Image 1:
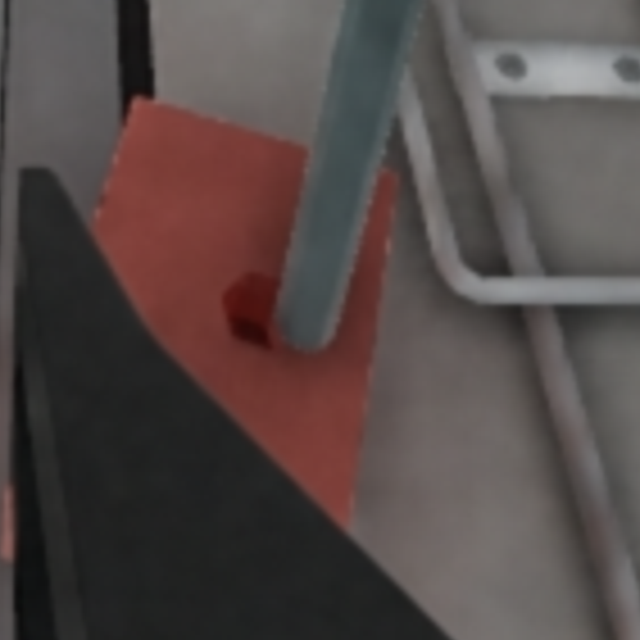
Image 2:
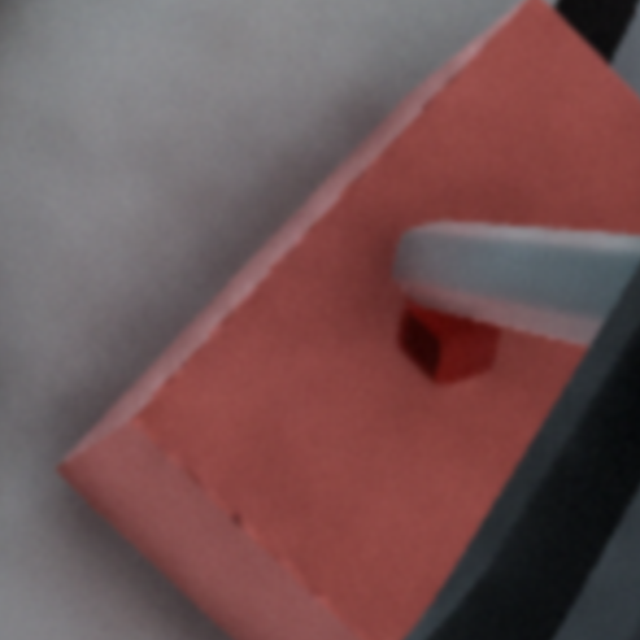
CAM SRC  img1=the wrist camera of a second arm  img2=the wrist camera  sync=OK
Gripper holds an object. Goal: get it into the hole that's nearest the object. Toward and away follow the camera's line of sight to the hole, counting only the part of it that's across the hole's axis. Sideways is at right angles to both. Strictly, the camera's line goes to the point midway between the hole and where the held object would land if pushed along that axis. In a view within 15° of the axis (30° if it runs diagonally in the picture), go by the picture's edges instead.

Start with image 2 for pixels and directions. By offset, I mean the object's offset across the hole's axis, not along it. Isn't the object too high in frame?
Yes
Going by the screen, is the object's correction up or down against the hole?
The correction is down on the screen.
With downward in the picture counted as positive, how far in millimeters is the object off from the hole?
-6.6 mm
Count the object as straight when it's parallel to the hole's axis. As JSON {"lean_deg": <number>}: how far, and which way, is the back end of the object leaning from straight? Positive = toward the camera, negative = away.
{"lean_deg": 13}
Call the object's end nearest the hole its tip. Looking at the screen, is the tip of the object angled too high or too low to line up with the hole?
Too high
